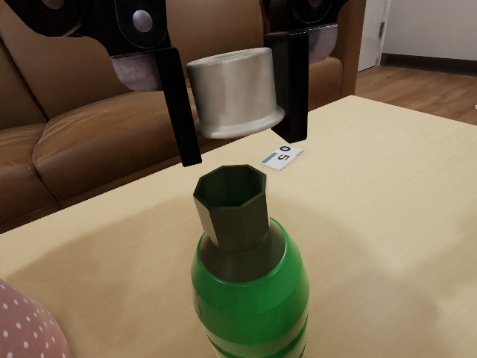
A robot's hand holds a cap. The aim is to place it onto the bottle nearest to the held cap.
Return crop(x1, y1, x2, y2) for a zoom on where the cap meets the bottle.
crop(130, 0, 370, 240)
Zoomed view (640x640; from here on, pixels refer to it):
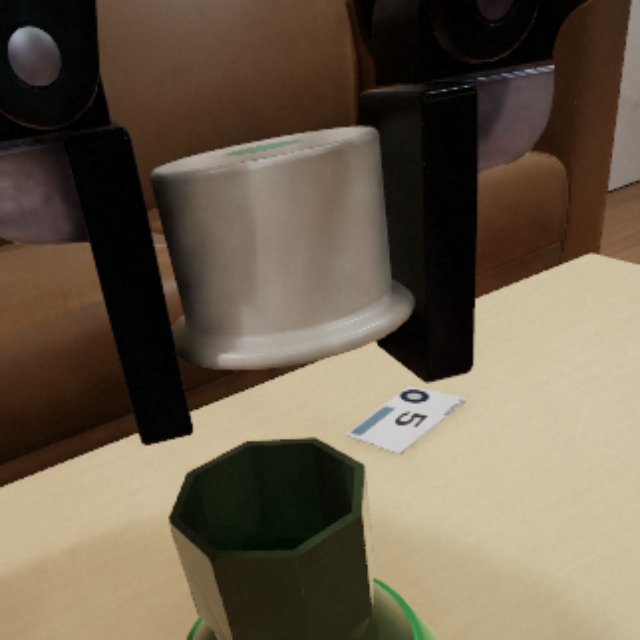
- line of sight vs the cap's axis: 73°
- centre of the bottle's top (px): (268, 491)
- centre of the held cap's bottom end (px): (291, 322)
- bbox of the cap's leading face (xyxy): [171, 284, 415, 372]
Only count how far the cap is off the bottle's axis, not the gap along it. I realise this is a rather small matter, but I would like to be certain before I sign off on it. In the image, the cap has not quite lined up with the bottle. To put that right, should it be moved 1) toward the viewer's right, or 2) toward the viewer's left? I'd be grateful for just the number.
2
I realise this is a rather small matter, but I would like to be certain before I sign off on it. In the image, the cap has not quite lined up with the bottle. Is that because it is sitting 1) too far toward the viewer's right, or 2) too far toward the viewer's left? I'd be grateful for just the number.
1
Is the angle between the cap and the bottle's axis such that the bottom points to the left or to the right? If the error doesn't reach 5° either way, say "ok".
ok
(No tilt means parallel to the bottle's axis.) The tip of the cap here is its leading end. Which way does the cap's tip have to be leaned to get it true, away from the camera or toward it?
Away
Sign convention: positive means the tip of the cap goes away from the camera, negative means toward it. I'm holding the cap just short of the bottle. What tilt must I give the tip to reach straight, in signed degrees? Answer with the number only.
5
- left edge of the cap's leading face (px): (170, 346)
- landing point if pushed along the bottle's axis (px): (306, 425)
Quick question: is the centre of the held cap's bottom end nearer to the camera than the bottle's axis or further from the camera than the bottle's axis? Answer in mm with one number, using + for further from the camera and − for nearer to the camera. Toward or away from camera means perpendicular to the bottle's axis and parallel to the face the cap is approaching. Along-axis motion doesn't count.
15.9
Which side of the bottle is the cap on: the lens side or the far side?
the far side
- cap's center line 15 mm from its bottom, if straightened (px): (275, 217)
